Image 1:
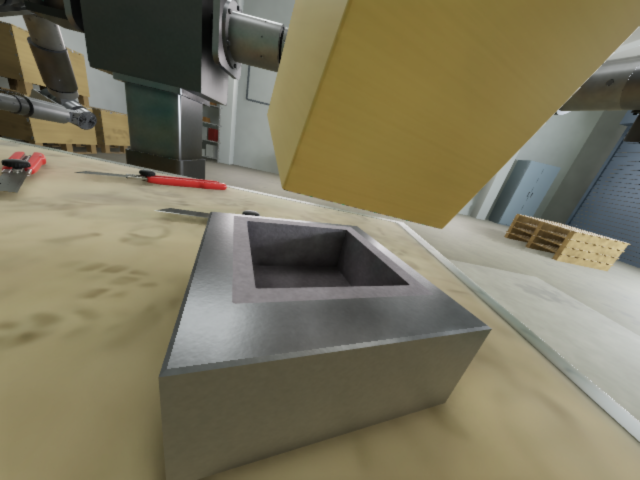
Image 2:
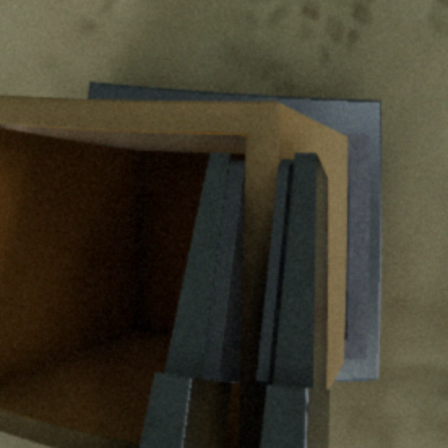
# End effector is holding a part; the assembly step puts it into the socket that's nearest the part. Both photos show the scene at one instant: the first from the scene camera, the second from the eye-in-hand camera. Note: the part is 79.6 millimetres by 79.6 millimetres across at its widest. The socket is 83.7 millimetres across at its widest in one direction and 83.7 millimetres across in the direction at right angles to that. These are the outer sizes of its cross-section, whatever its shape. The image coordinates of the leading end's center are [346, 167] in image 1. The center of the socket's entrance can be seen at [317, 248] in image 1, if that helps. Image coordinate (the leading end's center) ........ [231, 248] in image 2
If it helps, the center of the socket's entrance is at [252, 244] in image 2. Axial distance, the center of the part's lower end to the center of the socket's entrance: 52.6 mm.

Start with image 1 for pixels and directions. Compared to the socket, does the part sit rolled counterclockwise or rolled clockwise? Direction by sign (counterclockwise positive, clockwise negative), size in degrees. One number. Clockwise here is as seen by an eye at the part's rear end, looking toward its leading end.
0

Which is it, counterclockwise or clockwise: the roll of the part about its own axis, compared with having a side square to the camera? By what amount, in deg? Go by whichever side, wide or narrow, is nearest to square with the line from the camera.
29° counterclockwise

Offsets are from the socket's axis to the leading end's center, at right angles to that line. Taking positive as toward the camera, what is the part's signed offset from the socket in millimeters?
+9.2 mm

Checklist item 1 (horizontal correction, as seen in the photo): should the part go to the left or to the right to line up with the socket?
Left

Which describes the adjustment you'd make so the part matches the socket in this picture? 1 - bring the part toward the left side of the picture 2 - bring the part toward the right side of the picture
1

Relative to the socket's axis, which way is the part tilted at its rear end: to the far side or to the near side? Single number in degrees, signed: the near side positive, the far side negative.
16

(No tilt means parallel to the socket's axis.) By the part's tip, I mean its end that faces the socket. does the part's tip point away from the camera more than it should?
yes
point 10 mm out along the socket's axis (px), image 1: [320, 234]
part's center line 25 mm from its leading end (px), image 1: [372, 118]
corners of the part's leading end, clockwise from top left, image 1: [266, 115], [376, 157], [442, 230], [281, 190]
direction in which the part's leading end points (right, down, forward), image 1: [-0.40, 0.71, 0.58]
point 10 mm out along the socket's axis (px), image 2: [253, 244]
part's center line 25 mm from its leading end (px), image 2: [207, 255]
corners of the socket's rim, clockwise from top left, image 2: [160, 143], [350, 153], [346, 339], [148, 333]
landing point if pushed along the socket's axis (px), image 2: [226, 246]
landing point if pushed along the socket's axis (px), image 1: [325, 256]

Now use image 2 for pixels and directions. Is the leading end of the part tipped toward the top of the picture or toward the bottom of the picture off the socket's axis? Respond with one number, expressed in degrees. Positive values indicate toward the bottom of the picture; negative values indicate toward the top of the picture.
-5

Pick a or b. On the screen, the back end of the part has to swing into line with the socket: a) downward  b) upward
b

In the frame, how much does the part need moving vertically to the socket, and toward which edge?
1.1 mm, toward the top edge

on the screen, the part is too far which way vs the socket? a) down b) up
a
